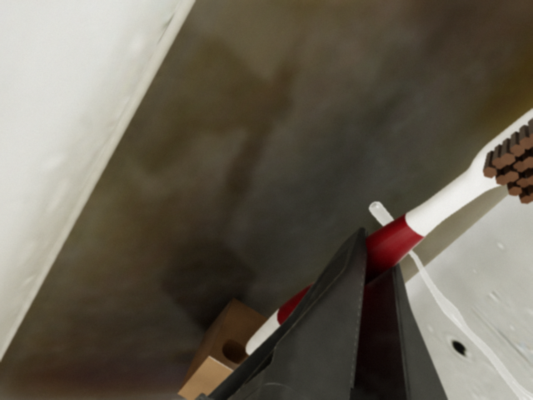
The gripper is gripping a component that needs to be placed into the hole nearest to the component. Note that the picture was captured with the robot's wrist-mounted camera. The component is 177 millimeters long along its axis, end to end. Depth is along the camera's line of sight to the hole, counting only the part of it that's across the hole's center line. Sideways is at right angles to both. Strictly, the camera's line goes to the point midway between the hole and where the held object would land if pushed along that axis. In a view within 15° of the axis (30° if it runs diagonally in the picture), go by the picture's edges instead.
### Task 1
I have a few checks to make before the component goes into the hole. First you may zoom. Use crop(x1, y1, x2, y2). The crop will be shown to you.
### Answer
crop(190, 300, 290, 400)
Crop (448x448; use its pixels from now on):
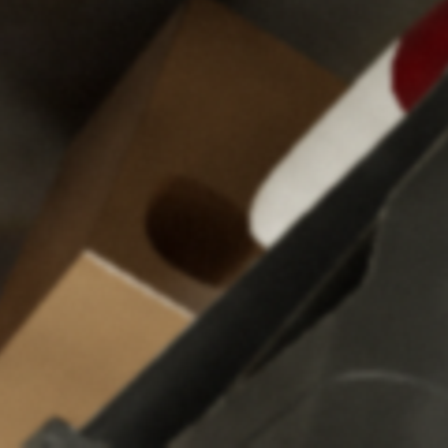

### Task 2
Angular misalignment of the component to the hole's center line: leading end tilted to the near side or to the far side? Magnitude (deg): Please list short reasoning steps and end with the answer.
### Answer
Leading end at (263, 231)
10 mm back along its center line: (308, 198)
If it were straight, that would be at (308, 181)
The difference has a component of 10.5 px to the near side
At about 6.47 px/mm, that's 10.5 / 6.47 = 1.6 mm
Its rear end leans asin(1.6 / 10) = 9° that way, so its leading end points to the far side
=> 9° to the far side
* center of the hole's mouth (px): (200, 231)
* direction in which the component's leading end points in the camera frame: [-0.51, 0.58, 0.63]
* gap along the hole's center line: 5.8 mm
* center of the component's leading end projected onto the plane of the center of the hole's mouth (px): (238, 259)
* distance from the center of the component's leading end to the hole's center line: 5.4 mm
